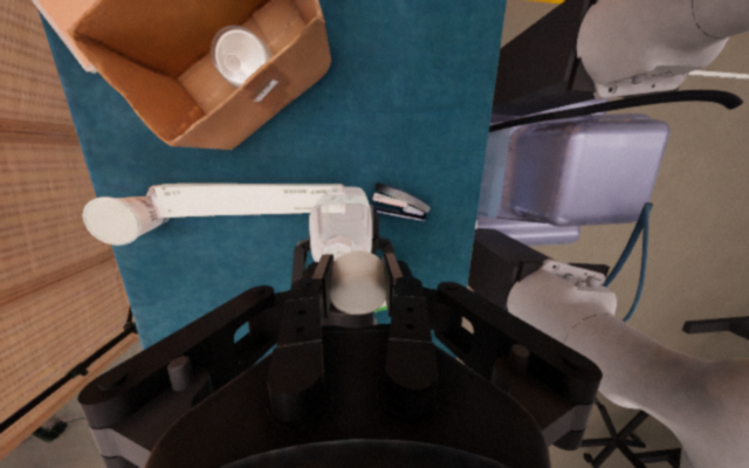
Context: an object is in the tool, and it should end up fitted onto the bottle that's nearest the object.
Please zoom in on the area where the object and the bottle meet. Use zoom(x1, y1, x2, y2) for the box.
zoom(260, 200, 400, 340)
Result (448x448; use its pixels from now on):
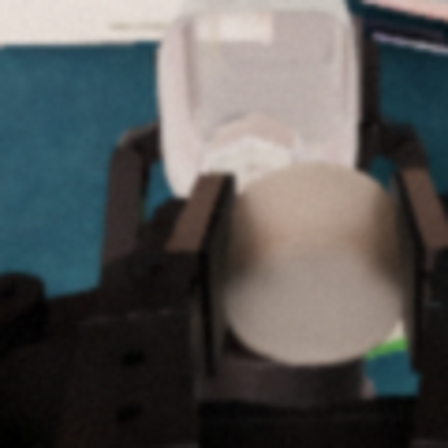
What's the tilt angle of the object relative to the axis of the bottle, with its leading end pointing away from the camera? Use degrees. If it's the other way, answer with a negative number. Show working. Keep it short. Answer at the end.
If it were straight, the object would be seen about 26° from end-on
It's seen about 44° from end-on
Its rear end leans 44 - 26 = 18° further from the camera, so its leading end points nearer to the camera
Answer: -18
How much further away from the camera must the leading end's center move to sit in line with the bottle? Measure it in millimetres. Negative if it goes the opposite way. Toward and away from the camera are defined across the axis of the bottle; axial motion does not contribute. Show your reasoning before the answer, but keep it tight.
Leading end at (314, 226), bottle at (252, 192)
Gap along the axis ≈ 26.7 mm
Pushed straight on, it lands at (312, 174)
Its miss has a component of 20.9 px nearer to the camera
Scale that way ≈ 4.14 px/mm
Offset = 20.9 / 4.14 = 5.0 mm
Answer: 5.0
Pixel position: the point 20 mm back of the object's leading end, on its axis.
(314, 307)
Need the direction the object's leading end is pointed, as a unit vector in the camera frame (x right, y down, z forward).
[-0.05, -0.58, 0.82]
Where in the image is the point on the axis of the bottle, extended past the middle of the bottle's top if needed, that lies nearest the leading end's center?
(244, 247)
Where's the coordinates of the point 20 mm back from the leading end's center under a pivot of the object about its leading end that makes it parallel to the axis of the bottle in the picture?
(316, 278)
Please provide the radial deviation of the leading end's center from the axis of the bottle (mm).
14.0 mm
